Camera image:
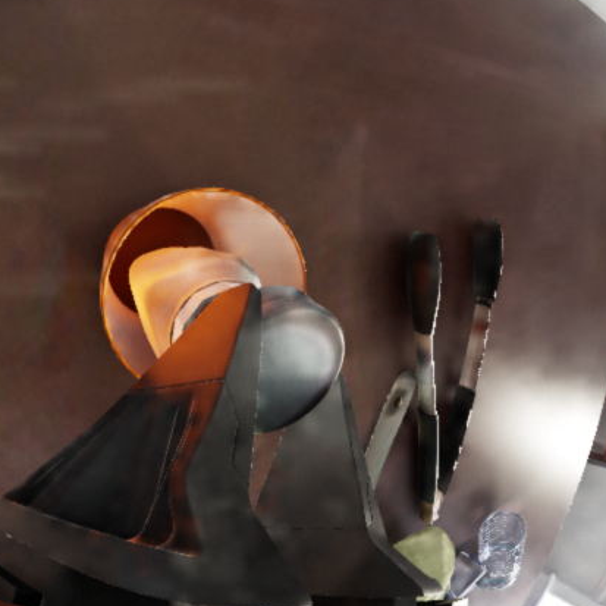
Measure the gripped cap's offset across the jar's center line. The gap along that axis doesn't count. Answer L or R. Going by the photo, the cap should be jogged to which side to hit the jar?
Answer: L

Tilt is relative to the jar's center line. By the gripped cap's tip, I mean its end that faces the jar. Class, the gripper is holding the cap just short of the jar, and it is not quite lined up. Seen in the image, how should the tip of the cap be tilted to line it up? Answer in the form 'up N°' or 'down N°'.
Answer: down 12°

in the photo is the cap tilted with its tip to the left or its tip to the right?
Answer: left

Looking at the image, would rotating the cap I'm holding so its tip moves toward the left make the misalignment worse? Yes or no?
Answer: Yes
